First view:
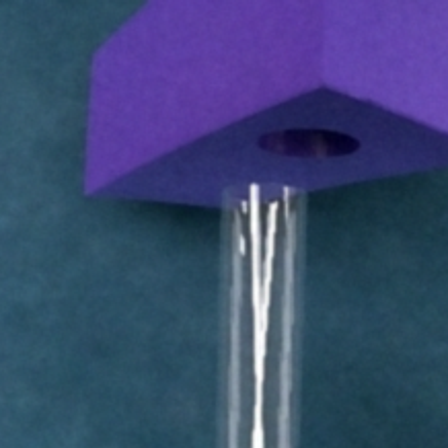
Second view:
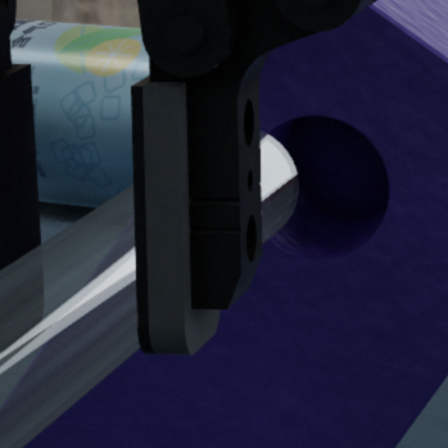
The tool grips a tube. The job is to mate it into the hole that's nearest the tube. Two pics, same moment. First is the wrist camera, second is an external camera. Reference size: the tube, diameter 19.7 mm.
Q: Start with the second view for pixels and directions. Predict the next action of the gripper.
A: Move the tube 10.2 mm to the right and 2.8 mm toward the bottom of the picture. Then push it straight in.
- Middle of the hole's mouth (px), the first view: (308, 144)
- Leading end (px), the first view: (264, 192)
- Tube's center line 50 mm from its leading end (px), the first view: (258, 402)
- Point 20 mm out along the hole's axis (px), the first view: (306, 222)
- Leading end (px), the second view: (241, 184)
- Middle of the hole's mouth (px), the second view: (316, 188)
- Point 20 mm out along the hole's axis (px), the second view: (294, 210)
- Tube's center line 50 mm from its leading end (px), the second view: (171, 236)
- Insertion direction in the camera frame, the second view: [0.19, -0.16, 0.97]
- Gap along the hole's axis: 13.4 mm
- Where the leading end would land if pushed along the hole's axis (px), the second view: (258, 169)
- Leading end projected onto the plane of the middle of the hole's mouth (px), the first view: (265, 138)
